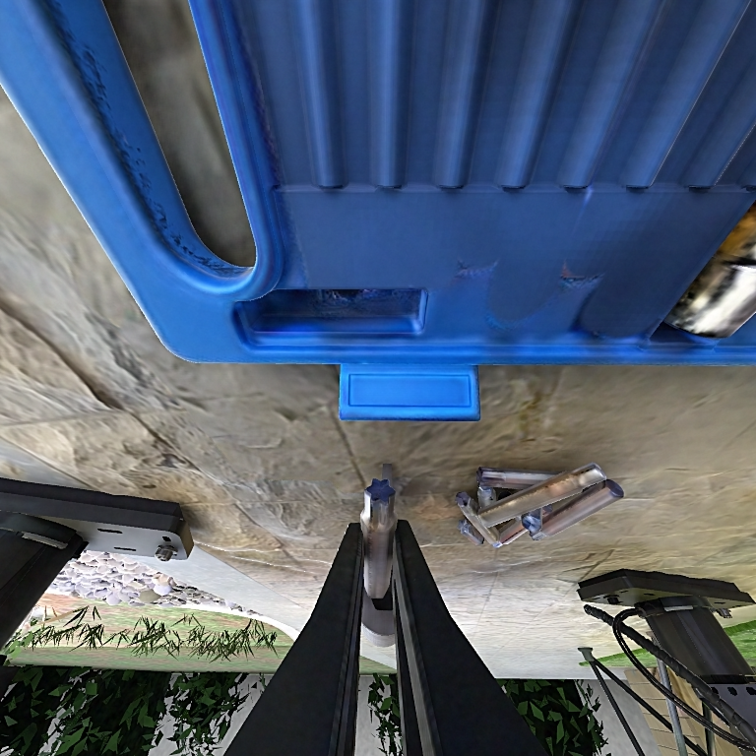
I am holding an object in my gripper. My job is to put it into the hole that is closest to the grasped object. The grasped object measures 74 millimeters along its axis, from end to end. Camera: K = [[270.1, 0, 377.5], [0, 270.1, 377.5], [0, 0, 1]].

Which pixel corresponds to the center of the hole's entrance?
[384, 591]
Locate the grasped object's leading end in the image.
[376, 584]
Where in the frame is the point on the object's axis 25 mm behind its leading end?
[377, 562]
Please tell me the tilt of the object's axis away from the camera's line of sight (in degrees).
15
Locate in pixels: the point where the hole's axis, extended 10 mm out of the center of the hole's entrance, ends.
[384, 585]
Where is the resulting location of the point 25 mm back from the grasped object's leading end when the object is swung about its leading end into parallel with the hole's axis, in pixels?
[376, 567]
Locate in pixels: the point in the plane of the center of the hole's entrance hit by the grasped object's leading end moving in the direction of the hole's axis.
[376, 585]
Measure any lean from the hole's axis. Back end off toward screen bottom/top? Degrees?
Toward screen top, 4°
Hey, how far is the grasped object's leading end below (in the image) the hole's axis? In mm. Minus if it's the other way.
-2.1
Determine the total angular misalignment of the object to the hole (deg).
4
